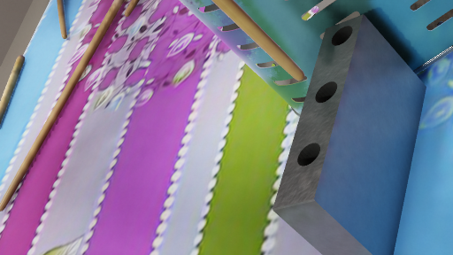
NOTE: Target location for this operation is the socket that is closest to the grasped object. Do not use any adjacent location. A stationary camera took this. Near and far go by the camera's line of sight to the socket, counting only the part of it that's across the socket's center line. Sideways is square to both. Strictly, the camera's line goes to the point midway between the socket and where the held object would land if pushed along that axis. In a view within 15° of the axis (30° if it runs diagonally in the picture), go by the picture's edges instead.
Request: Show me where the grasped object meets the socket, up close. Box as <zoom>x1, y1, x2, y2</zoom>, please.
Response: <zoom>260, 20, 370, 130</zoom>
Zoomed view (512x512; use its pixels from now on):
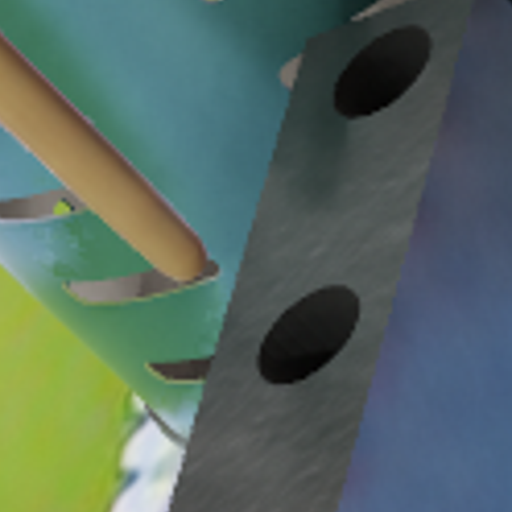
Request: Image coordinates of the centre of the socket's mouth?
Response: [308, 335]
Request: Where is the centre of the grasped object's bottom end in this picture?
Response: [197, 270]
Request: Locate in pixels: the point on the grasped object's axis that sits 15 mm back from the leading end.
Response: [81, 155]
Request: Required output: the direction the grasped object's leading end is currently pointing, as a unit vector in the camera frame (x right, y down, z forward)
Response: [0.66, 0.60, 0.44]
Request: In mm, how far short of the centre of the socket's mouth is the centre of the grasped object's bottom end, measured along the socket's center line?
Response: 11.3 mm
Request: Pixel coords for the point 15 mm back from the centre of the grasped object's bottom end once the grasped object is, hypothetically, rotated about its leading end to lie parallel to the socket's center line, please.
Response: [87, 156]
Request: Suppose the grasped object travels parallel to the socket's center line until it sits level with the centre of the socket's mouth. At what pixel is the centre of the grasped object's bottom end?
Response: [277, 353]
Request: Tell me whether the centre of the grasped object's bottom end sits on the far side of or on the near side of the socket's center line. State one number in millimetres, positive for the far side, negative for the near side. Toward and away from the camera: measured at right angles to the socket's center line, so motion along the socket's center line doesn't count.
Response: 1.3
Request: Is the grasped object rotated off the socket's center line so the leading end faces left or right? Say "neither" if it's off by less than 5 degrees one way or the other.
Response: neither
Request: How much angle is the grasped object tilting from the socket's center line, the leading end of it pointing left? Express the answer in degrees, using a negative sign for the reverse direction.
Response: -1
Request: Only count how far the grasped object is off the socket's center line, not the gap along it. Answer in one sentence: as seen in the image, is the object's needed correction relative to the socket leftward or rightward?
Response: Its needed correction is rightward.
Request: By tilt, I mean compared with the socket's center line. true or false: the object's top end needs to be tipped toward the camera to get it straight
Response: true
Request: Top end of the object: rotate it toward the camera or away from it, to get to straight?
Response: Toward
